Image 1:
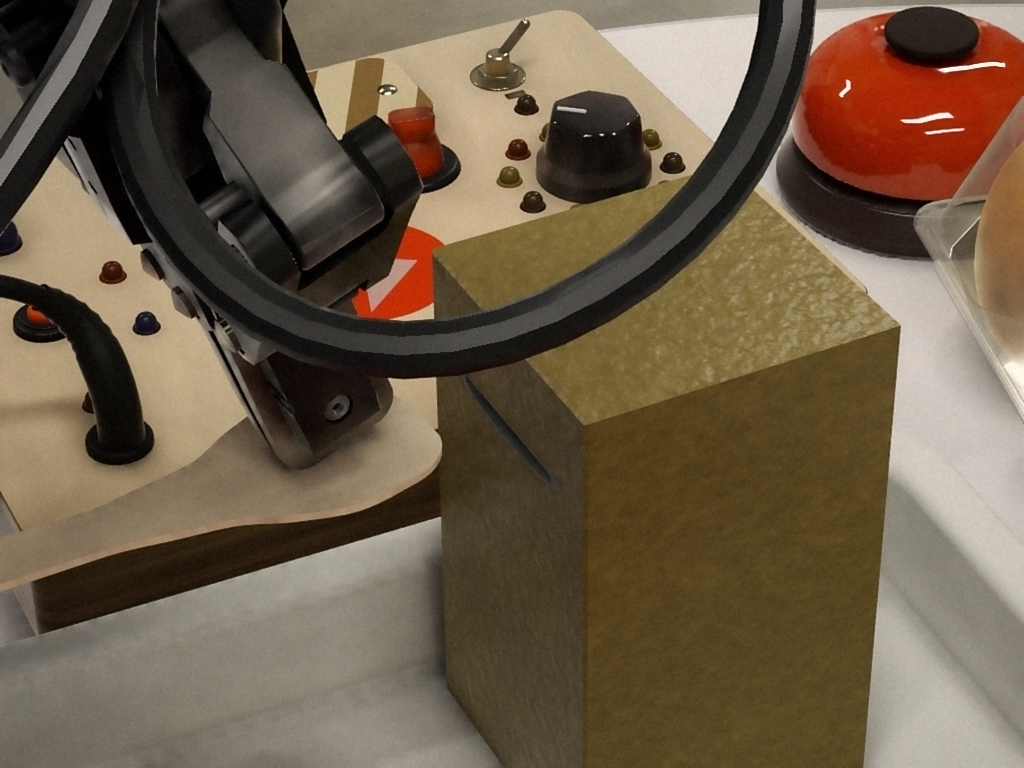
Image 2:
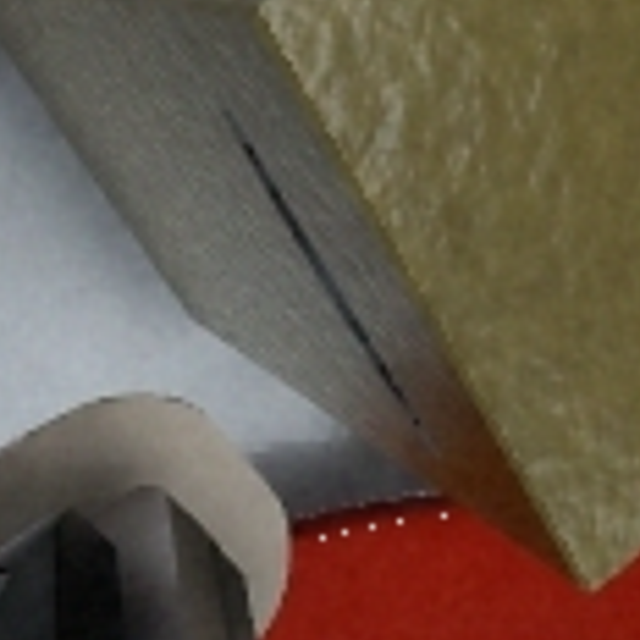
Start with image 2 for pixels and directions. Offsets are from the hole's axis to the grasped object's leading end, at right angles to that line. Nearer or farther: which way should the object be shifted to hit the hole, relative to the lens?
Farther
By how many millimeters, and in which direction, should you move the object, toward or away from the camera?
7.2 mm away from the camera
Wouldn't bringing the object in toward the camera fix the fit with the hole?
No
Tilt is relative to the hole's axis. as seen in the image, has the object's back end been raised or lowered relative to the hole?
it's been lowered.
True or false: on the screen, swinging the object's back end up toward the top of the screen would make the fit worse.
False
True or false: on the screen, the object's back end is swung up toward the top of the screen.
False
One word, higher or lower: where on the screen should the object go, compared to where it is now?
higher
